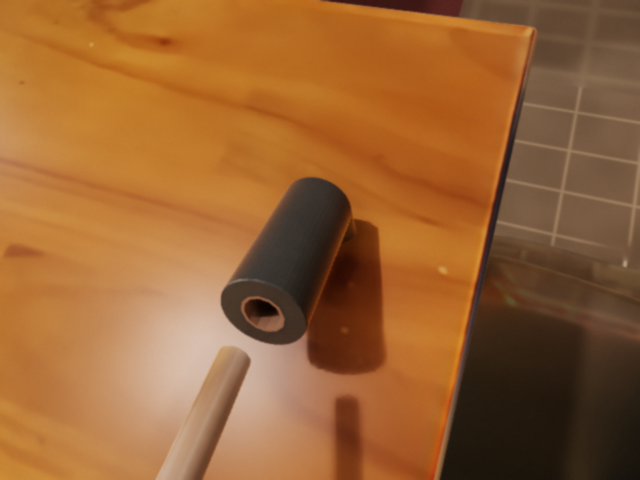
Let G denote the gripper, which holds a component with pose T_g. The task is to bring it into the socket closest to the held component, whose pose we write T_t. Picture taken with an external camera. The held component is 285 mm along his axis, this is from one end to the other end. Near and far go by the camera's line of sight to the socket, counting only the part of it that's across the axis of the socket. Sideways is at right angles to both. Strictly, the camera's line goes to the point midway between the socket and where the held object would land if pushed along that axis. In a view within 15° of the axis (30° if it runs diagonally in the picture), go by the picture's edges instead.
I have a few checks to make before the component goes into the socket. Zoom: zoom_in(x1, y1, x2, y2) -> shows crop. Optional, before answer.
zoom_in(110, 250, 340, 480)
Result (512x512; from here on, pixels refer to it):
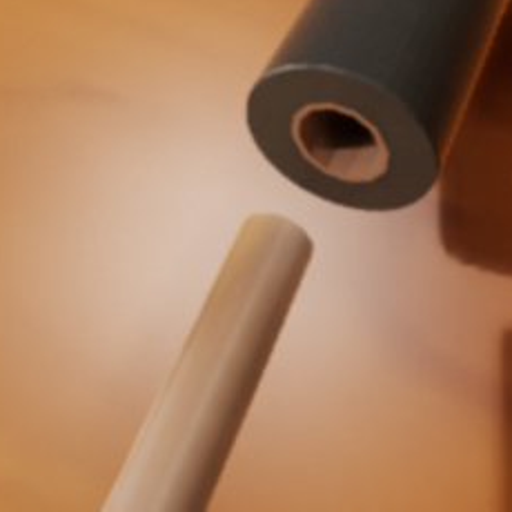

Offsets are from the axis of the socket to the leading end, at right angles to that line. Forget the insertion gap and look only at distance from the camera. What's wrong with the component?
Too close to the camera.

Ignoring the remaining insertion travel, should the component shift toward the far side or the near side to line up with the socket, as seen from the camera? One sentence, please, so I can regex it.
It should shift toward the far side.

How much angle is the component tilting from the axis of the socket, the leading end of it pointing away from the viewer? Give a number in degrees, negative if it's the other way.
-3

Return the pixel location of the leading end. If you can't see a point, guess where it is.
(279, 233)

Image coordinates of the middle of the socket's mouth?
(339, 143)

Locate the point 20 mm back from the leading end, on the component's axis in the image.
(201, 402)

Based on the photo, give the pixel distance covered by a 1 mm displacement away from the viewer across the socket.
4.8

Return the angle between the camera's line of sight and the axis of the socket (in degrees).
54°

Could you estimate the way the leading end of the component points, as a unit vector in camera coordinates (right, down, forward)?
[0.26, -0.66, 0.71]

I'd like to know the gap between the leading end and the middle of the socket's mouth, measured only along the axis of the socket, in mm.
16.0 mm

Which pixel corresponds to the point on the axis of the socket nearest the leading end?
(287, 245)

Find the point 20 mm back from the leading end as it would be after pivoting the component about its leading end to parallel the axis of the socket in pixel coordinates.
(194, 396)

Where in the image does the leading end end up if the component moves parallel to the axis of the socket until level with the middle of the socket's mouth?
(333, 132)
